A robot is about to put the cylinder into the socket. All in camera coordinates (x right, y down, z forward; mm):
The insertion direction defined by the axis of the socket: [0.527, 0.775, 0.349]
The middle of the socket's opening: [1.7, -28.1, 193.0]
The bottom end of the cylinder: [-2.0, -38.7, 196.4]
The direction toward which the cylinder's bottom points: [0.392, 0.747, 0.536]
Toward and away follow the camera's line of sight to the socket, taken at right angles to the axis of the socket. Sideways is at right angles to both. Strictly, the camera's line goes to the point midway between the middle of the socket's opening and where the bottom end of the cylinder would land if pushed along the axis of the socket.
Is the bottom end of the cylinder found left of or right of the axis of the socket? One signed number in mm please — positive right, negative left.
2.2
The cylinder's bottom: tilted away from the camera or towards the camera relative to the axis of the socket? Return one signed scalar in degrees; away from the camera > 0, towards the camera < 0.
12
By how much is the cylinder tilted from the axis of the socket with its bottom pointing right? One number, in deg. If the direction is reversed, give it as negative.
-7
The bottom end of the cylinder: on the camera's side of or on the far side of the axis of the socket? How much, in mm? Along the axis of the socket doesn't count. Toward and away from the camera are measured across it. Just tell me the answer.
Far side, 7.2 mm
